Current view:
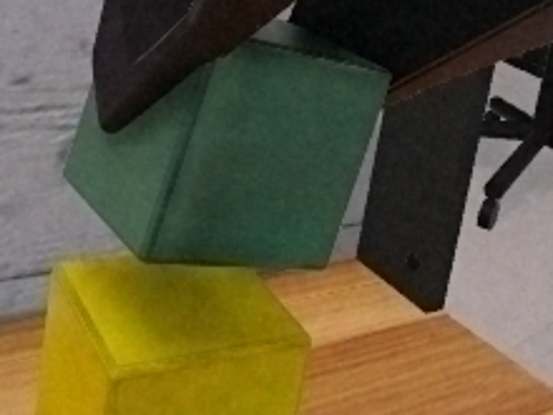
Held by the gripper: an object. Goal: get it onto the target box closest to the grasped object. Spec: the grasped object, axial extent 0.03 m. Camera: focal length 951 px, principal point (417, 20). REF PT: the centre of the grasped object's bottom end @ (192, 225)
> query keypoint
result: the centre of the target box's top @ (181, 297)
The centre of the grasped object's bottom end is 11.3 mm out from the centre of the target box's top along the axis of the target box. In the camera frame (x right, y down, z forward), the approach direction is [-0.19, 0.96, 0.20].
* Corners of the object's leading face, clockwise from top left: (58, 177), (231, 195), (328, 274), (138, 267)
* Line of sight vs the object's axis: 71.6 deg
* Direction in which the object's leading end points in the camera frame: [-0.32, 0.94, 0.05]
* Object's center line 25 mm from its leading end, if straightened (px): (217, 56)
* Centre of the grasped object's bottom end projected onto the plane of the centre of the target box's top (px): (181, 298)

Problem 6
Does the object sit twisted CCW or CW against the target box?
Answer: It sits twisted 4.7° CCW.

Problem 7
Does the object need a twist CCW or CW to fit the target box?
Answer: It needs a 4.7° twist CW.

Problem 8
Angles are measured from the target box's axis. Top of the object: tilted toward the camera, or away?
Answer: Away

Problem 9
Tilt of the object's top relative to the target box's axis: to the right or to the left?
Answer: Right
